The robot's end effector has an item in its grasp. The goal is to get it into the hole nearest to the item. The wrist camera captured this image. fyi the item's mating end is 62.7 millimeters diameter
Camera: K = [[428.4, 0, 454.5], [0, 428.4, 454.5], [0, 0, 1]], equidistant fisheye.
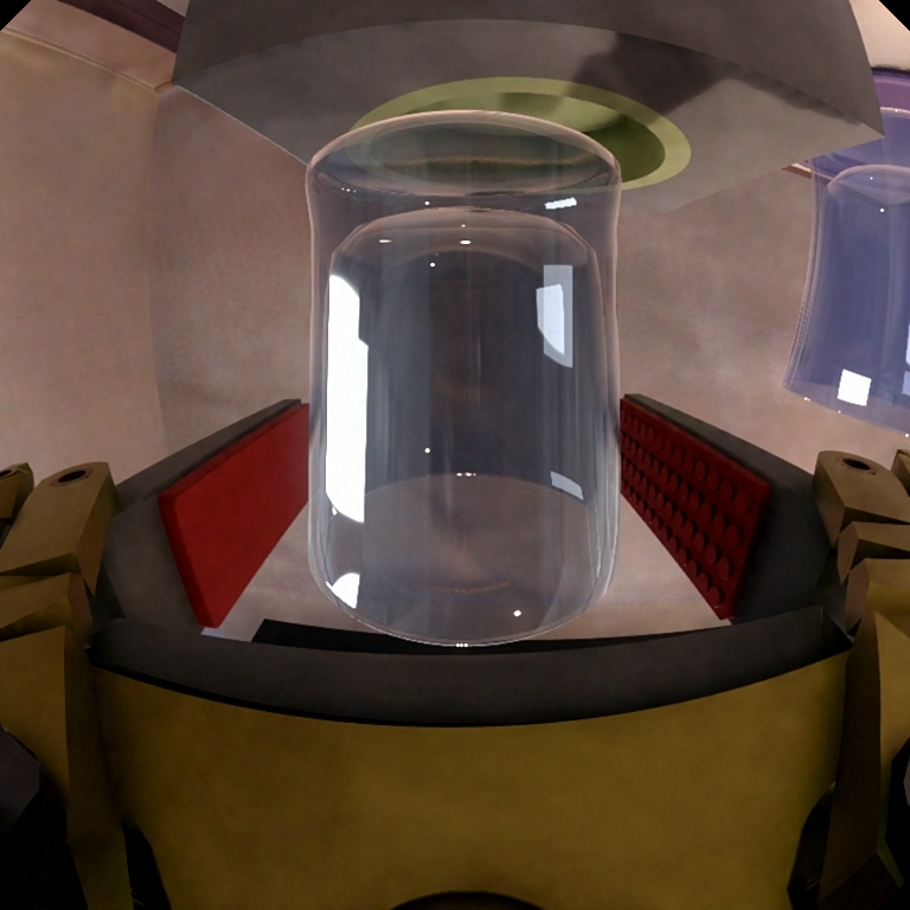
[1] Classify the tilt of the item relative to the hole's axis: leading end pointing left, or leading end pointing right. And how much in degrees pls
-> 0°

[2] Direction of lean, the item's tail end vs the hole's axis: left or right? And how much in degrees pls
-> 0°

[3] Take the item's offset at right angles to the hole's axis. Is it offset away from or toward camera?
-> Toward

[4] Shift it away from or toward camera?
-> Away
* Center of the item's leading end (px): (463, 166)
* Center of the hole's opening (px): (517, 155)
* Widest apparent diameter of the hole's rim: 295 px
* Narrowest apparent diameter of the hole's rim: 97 px
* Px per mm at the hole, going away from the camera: 1.4
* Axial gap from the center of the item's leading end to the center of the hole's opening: 5.3 mm
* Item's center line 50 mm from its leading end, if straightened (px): (462, 399)
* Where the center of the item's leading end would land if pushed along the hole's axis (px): (463, 143)
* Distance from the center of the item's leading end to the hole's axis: 13.5 mm
